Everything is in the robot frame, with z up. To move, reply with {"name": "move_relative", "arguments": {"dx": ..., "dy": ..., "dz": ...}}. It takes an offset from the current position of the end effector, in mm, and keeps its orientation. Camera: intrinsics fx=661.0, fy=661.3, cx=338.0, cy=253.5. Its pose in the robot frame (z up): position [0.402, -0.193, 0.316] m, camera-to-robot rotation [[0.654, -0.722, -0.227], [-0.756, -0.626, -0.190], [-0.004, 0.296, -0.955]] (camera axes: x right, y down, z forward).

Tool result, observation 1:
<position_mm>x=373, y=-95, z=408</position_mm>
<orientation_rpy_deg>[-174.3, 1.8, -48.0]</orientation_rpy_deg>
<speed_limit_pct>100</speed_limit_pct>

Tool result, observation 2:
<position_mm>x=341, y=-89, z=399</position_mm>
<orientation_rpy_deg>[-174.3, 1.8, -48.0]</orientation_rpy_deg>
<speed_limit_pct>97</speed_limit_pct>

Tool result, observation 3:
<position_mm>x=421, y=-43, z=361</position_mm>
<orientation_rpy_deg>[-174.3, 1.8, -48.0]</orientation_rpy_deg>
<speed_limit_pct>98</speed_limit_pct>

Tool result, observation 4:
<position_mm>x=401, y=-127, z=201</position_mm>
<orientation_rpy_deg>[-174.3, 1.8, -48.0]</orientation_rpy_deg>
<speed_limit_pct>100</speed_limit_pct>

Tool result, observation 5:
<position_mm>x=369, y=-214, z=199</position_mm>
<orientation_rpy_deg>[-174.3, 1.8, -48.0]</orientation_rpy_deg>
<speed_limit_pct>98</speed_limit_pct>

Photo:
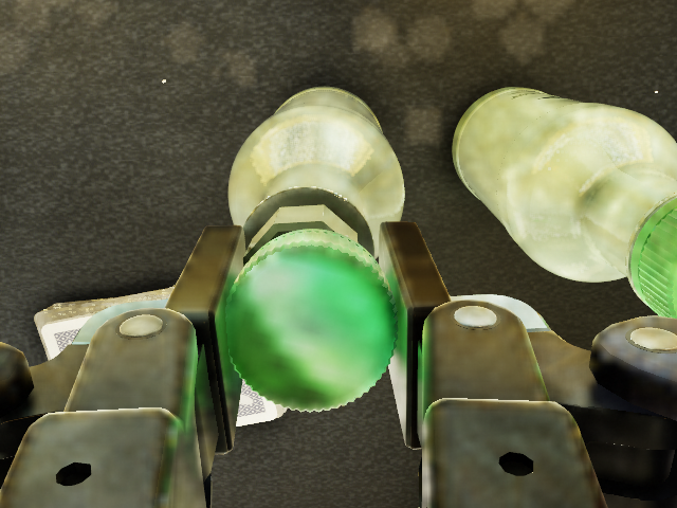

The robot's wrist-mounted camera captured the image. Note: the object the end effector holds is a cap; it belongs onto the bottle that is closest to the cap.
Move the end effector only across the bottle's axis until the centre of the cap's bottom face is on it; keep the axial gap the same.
{"name": "move_relative", "arguments": {"dx": 2, "dy": 4, "dz": 0}}
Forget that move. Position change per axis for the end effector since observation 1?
x=-4, y=-119, z=-209
